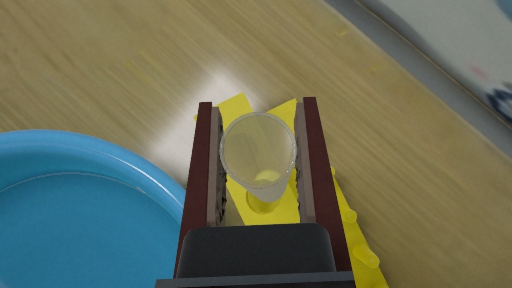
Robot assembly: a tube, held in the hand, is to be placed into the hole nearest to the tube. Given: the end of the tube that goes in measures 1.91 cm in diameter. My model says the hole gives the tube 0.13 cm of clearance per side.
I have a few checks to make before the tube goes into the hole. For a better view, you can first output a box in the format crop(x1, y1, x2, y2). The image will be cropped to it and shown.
crop(230, 140, 330, 240)
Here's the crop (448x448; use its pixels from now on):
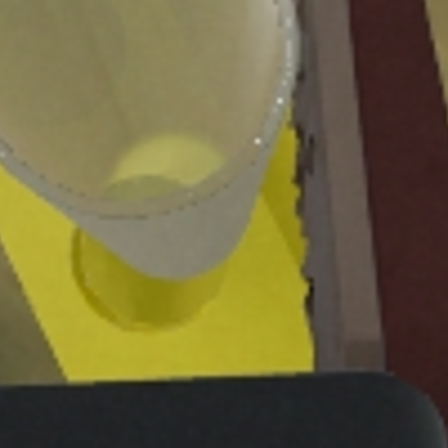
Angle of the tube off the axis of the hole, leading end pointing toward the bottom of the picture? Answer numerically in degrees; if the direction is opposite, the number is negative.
2
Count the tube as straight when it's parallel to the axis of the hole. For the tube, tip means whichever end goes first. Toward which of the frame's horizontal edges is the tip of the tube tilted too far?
Toward the bottom edge
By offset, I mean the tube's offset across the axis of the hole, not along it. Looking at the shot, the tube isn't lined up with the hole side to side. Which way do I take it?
Left
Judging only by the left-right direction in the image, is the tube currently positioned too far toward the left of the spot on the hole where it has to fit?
No
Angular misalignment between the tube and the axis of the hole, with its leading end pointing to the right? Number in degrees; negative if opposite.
-1
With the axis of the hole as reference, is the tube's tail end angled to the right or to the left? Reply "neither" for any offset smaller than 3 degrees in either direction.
neither
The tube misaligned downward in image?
No
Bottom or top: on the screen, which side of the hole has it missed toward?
top
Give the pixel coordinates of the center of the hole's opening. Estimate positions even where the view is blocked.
(148, 254)
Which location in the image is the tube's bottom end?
(175, 206)
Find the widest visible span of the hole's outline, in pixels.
160 px
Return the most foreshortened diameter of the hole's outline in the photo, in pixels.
157 px
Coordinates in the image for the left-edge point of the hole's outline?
(69, 254)
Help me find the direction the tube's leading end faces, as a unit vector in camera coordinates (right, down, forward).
[0.04, 0.12, 0.99]
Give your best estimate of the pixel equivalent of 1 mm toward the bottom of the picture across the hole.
7.3
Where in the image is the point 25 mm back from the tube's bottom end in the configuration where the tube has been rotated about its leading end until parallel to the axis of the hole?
(170, 205)
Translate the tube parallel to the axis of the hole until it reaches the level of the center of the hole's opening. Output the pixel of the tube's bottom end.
(178, 206)
